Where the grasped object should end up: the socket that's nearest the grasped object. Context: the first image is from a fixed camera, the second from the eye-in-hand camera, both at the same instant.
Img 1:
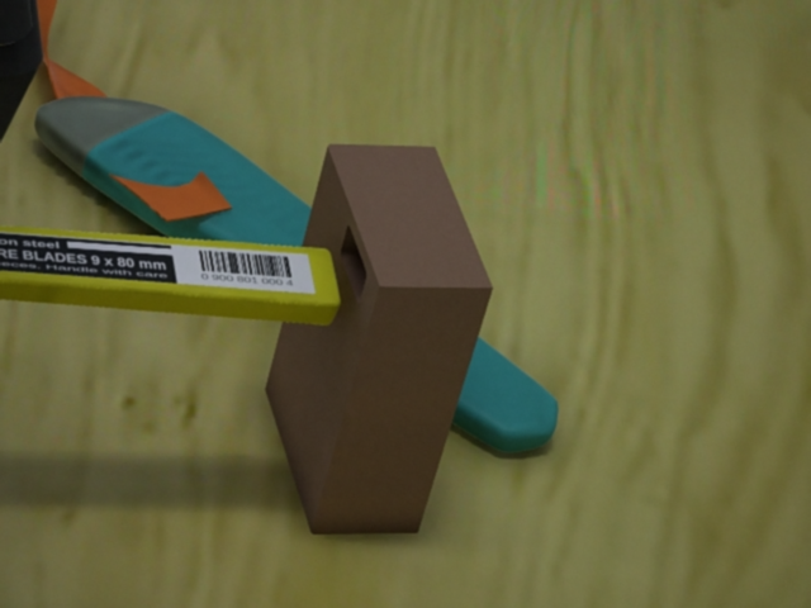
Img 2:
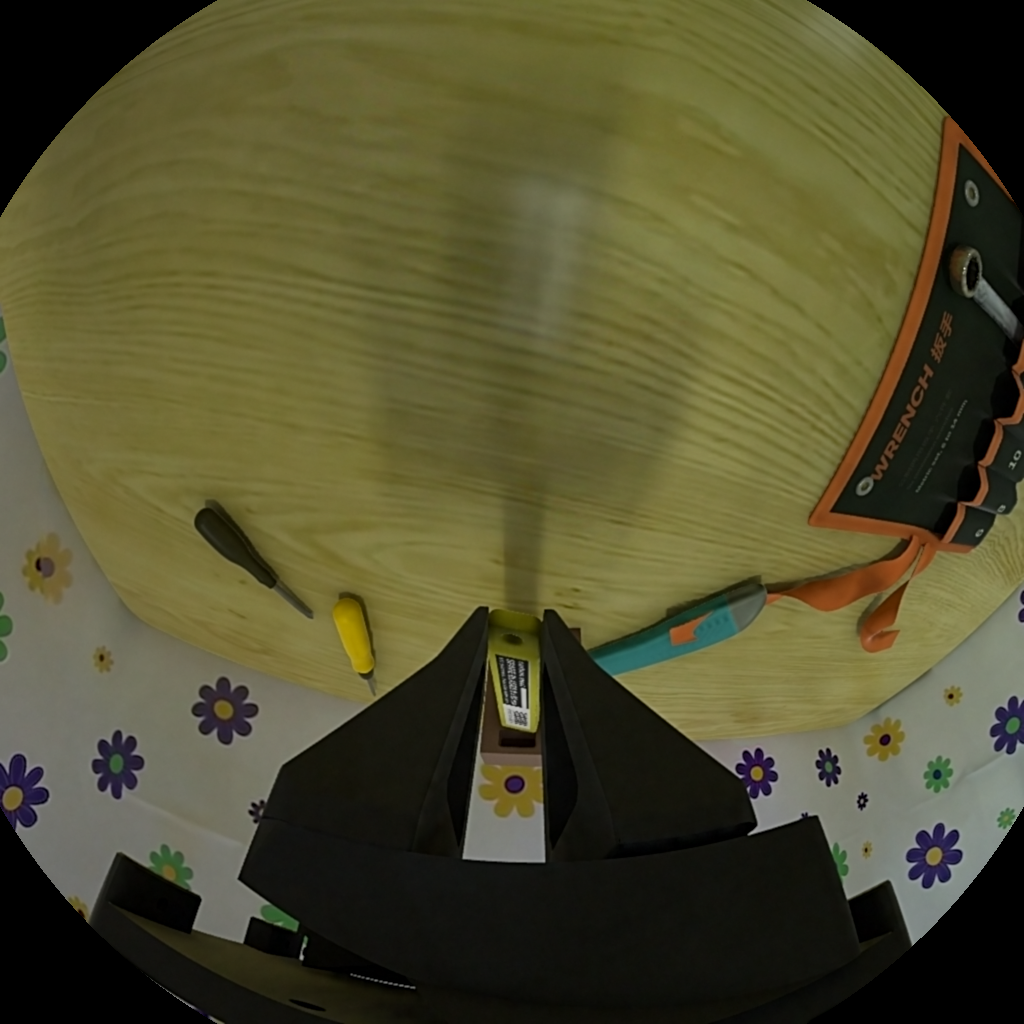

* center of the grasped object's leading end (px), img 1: (331, 287)
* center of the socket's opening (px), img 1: (353, 264)
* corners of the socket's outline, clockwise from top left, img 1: (348, 222), (367, 274), (358, 306), (339, 254)
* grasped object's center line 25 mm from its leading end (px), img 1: (225, 279)
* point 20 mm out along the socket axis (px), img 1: (267, 262)
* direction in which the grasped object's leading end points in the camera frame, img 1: [0.93, 0.07, 0.36]
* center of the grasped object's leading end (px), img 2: (520, 722)
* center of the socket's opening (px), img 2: (517, 738)
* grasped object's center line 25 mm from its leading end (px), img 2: (519, 707)
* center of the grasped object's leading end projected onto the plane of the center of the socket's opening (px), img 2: (520, 724)
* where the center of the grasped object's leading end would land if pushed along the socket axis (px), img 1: (344, 287)

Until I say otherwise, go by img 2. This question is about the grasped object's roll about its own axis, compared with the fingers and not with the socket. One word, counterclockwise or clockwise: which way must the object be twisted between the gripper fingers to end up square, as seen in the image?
counterclockwise

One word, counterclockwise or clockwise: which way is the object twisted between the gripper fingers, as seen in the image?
clockwise

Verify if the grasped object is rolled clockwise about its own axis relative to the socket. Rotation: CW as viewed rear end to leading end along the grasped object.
yes

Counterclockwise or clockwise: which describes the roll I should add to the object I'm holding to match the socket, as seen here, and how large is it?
Counterclockwise, 11.5°.

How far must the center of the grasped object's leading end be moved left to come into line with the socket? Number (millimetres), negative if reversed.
2

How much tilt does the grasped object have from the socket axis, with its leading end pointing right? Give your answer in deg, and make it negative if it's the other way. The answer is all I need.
-0.3

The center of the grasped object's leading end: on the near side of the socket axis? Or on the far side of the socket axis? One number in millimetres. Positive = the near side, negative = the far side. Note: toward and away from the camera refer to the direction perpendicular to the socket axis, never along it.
-8

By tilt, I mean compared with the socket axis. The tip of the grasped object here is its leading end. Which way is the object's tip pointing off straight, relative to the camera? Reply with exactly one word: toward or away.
away

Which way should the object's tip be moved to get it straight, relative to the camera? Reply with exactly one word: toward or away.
toward

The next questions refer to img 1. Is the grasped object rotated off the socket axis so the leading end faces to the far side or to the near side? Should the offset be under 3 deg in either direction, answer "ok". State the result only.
ok

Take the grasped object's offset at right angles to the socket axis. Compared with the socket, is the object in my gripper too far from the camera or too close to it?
It's too far from the camera.

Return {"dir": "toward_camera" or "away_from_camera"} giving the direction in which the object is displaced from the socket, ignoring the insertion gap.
{"dir": "away_from_camera"}
